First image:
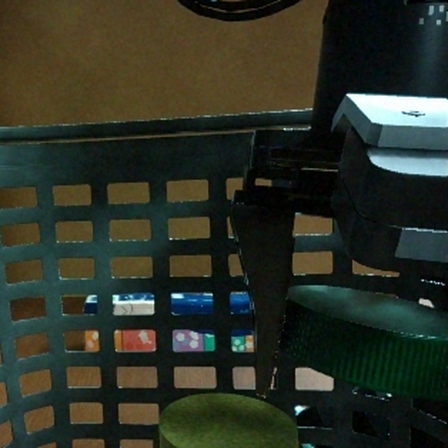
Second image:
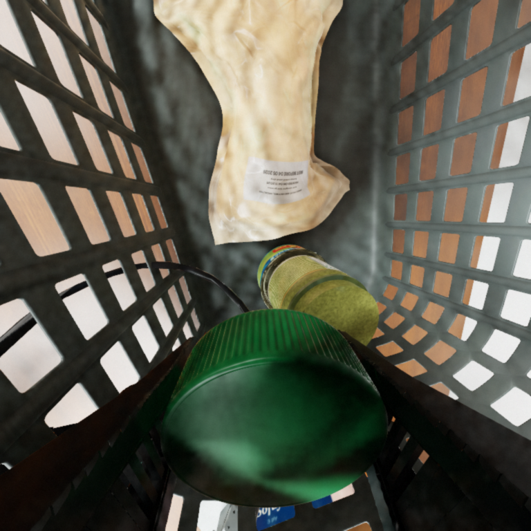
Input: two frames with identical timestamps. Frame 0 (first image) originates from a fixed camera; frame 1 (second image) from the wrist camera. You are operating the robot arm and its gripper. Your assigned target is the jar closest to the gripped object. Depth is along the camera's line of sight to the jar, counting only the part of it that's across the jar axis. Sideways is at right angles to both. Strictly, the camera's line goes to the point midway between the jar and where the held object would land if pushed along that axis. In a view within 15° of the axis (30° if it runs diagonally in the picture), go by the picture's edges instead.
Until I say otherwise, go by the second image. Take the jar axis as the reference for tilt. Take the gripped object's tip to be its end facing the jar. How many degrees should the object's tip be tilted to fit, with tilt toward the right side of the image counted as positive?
-8°
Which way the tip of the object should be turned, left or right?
It should be turned to the left.
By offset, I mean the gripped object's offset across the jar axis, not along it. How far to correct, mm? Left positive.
-41 mm
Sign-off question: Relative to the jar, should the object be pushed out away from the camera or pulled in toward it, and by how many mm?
Out away from the camera, 33 mm
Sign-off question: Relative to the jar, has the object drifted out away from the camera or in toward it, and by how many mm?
In toward the camera, 33 mm
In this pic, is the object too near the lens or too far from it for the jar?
Too near
